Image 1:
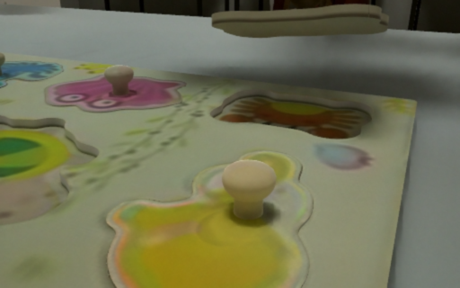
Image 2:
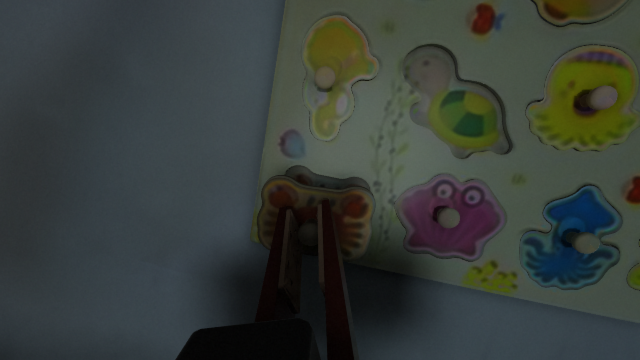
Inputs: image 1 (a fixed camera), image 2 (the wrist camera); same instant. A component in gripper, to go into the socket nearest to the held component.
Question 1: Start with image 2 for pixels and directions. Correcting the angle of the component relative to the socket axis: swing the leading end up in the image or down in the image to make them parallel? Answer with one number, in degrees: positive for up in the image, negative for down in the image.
-16
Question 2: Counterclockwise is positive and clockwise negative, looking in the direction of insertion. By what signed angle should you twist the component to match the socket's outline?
-3°
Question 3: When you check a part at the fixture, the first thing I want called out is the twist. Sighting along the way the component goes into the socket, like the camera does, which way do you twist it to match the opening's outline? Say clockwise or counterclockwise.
clockwise
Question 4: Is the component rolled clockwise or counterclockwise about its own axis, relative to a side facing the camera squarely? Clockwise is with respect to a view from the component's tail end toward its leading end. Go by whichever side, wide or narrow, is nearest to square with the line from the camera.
Clockwise
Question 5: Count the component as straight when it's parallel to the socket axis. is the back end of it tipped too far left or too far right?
right
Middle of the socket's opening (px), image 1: (291, 110)
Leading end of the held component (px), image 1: (299, 29)
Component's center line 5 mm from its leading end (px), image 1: (300, 14)
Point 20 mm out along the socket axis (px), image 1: (294, 59)
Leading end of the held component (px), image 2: (315, 218)
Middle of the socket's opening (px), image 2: (322, 204)
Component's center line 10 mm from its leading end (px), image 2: (314, 229)
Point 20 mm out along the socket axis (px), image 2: (319, 212)
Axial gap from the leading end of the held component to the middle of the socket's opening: 31.0 mm
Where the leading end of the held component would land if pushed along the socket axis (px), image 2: (321, 205)
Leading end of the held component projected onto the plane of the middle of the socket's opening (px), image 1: (294, 110)
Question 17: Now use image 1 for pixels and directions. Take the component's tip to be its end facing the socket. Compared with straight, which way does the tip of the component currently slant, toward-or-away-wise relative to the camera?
Toward the camera
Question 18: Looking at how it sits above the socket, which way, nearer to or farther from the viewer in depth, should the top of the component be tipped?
Toward the viewer
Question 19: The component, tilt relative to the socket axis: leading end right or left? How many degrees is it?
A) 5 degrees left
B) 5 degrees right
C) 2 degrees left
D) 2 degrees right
D
